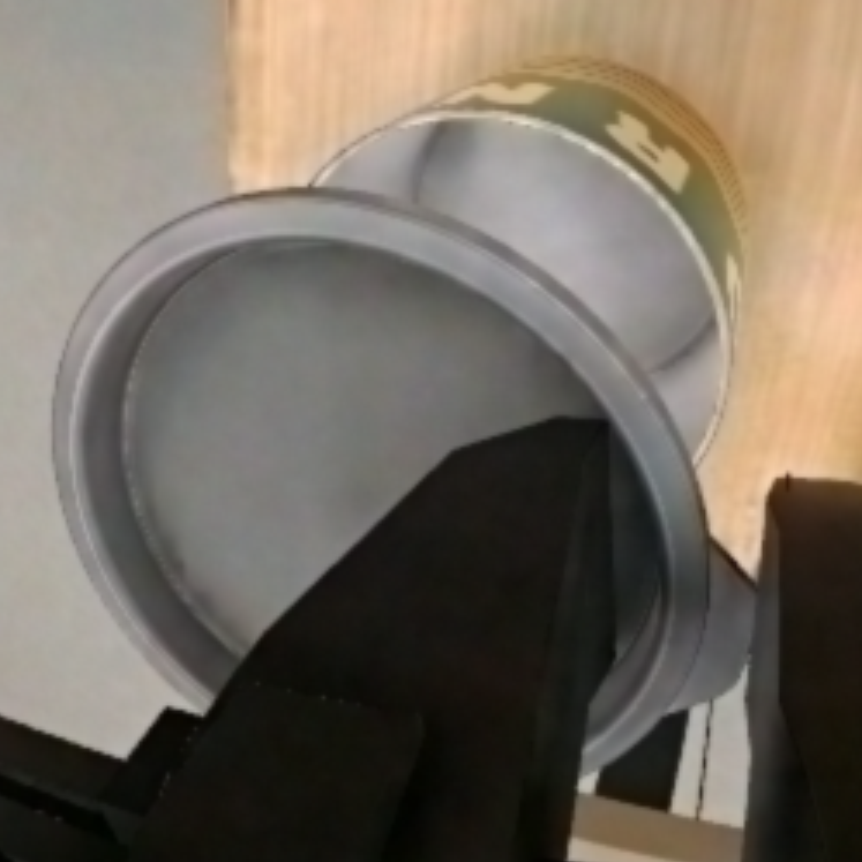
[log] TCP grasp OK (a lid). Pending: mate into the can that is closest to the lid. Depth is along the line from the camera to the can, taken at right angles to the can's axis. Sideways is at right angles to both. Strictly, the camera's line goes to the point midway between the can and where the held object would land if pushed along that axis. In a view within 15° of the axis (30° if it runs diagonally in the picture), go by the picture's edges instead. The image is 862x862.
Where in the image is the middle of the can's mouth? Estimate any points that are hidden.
(485, 350)

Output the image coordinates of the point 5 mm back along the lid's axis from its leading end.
(352, 537)

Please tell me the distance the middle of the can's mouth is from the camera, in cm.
12.0 cm

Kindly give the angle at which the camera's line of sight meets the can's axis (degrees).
32.2

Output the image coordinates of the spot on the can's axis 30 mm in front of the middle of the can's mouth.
(396, 474)

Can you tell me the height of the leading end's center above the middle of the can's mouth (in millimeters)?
36.8

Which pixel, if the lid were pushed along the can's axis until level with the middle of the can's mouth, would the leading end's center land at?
(486, 350)

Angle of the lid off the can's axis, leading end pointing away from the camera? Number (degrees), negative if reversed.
5.5

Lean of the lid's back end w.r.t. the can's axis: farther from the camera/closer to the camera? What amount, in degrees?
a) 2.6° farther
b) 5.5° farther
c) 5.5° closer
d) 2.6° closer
c
